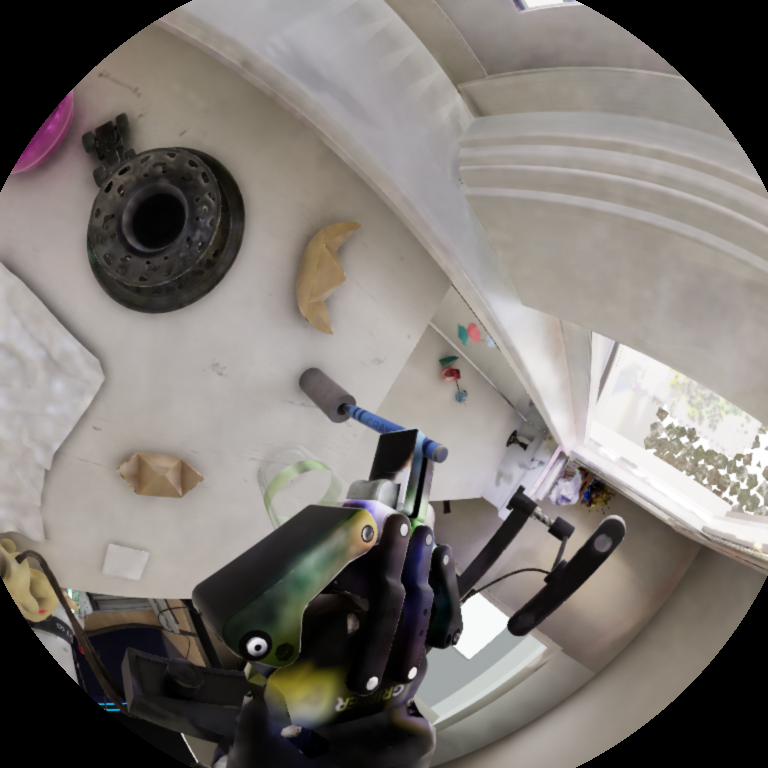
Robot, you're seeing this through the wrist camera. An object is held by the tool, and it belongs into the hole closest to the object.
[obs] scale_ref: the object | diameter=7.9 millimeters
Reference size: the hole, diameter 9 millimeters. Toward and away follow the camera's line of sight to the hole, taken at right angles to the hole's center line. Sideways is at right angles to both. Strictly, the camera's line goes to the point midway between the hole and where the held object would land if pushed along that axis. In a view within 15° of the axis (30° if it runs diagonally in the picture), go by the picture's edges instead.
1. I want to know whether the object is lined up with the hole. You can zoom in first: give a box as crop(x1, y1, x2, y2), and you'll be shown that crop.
crop(290, 370, 390, 470)
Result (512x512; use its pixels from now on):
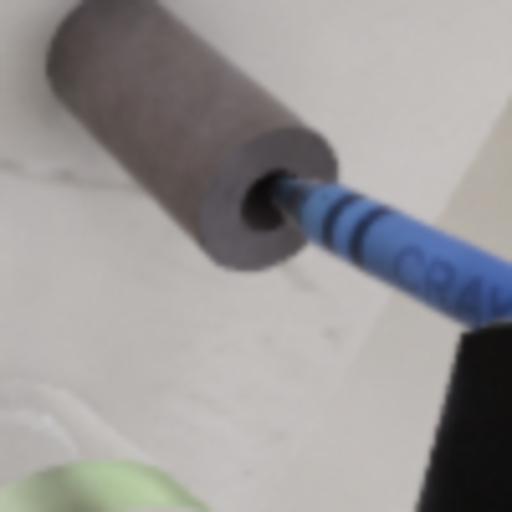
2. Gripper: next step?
Swing the object's rear end 8° toward the bottom of the picture and 13° further from the camera, pivoting on its leading end. Move the object 2 mm toward the bottom of the picture and 6 mm further from the camera. Then guide it straight in.
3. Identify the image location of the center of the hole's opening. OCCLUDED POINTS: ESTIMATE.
[271, 201]
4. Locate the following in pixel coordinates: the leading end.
[279, 190]
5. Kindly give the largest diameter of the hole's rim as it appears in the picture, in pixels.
70 px
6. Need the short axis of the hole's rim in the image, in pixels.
50 px
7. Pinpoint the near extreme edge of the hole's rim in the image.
[252, 184]
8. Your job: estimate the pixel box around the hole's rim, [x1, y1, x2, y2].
[241, 170, 301, 232]
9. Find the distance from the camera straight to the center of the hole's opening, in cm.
19.4 cm
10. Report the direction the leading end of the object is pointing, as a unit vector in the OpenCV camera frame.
[-0.58, -0.18, 0.79]
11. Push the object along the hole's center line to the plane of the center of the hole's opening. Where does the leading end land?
[255, 168]
